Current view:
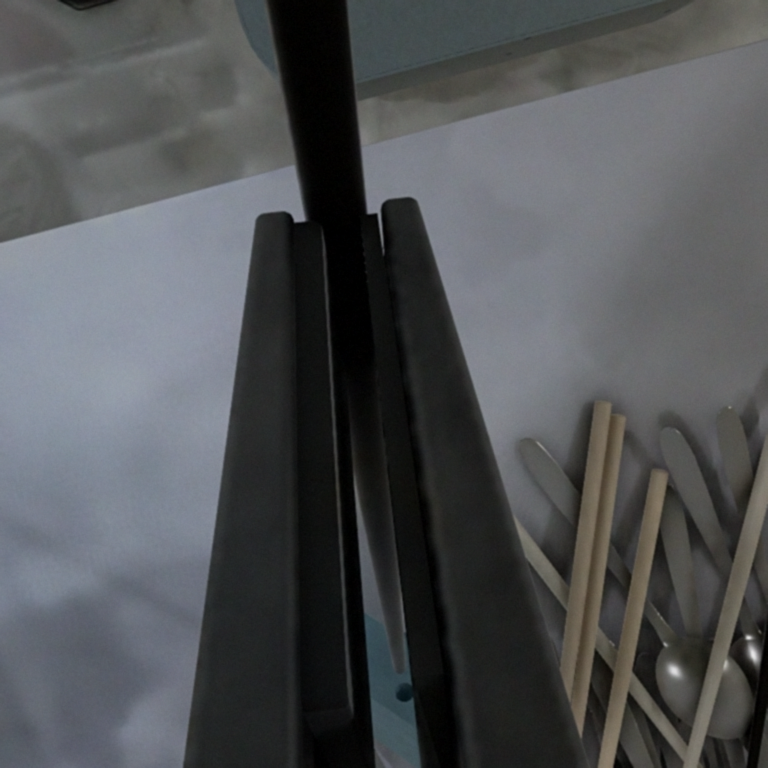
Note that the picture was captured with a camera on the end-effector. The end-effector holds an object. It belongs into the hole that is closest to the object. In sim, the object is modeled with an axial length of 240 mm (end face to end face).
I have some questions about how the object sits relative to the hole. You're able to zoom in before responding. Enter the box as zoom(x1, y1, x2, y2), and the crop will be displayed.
zoom(350, 620, 470, 740)
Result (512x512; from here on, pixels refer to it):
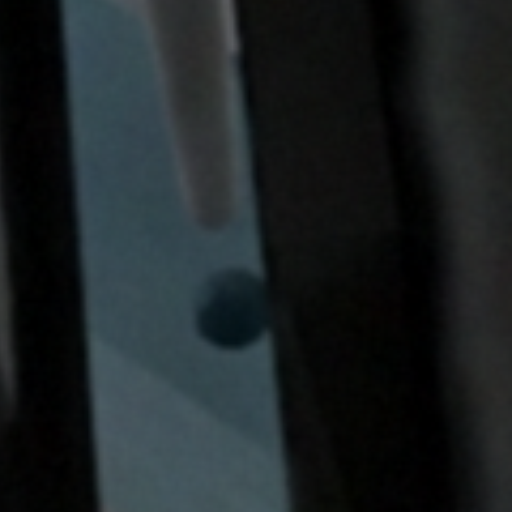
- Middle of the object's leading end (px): (213, 205)
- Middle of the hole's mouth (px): (232, 308)
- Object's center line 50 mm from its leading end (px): (188, 28)
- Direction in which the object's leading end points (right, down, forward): [0.05, 0.57, 0.82]
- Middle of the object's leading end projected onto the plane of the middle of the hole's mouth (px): (227, 310)

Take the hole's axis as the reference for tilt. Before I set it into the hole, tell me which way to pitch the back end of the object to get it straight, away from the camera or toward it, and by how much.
Away from the camera by 13°

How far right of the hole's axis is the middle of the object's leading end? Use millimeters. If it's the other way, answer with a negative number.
0
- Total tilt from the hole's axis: 13°
